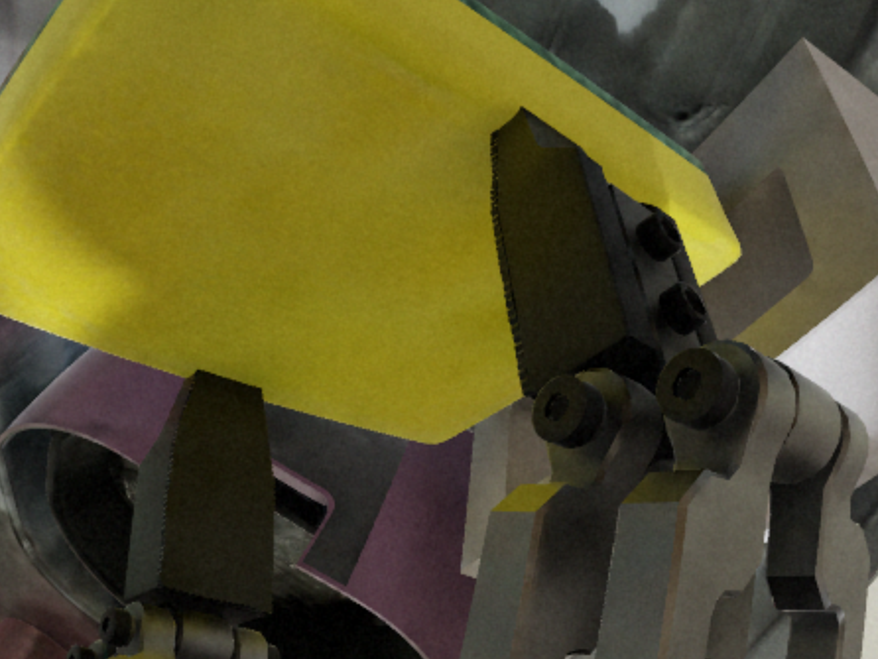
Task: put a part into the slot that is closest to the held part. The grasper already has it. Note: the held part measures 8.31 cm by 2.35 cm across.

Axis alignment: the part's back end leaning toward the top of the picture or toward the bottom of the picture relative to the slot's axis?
Down
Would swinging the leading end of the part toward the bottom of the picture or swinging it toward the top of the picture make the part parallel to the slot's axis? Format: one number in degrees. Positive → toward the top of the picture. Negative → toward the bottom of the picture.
-2.9
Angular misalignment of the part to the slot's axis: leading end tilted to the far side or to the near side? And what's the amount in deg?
Far side, 21.4 degrees
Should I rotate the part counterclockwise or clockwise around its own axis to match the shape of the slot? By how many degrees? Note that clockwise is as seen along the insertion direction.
Clockwise, 0.6 degrees
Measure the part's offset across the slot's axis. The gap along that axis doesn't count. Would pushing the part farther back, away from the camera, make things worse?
Yes
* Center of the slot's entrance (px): (636, 352)
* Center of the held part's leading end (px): (565, 318)
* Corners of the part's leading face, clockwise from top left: (423, 359), (703, 164), (747, 258), (439, 447)
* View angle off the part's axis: 41.7 degrees
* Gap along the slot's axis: 11 mm
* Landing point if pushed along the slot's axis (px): (606, 338)
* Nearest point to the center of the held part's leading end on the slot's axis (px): (594, 331)
